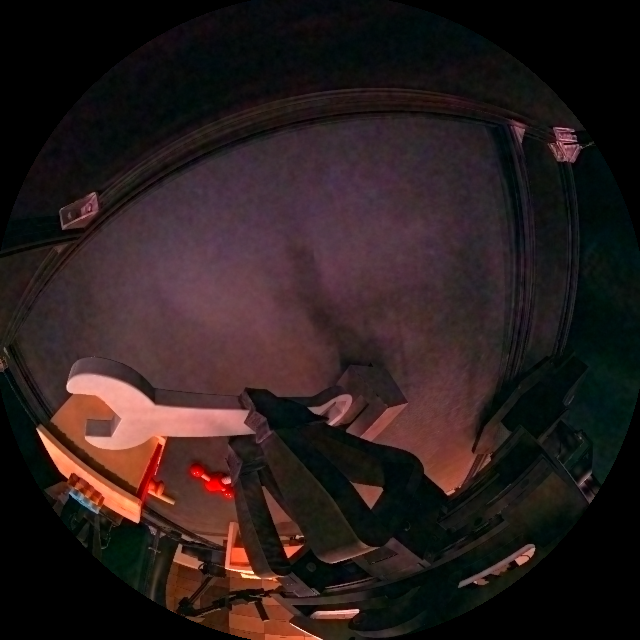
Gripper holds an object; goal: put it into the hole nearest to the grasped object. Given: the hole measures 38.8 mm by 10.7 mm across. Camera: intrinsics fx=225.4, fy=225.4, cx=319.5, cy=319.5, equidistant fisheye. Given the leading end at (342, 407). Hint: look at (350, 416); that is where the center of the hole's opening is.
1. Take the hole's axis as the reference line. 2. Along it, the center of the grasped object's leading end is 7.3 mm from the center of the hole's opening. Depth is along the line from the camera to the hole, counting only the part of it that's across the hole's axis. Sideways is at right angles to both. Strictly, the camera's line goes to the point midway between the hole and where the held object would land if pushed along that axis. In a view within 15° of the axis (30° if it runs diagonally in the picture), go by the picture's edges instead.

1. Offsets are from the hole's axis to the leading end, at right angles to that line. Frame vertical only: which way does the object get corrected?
Toward the bottom

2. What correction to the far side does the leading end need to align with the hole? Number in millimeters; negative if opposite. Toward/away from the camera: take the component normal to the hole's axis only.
-0.1

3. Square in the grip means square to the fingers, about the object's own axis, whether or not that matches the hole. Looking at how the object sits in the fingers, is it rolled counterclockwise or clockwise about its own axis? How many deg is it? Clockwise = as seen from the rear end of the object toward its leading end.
2.6° counterclockwise

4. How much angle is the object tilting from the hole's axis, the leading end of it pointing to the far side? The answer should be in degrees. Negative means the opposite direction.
3.5

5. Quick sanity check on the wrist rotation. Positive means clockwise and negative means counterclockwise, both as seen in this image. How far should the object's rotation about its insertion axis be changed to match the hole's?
4.0°
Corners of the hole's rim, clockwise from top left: (360, 394), (369, 404), (339, 436), (332, 426)
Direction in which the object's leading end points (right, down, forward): [0.64, 0.23, 0.73]
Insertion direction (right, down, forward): [0.69, 0.21, 0.69]
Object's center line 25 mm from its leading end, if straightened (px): (319, 410)
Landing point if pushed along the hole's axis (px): (348, 407)
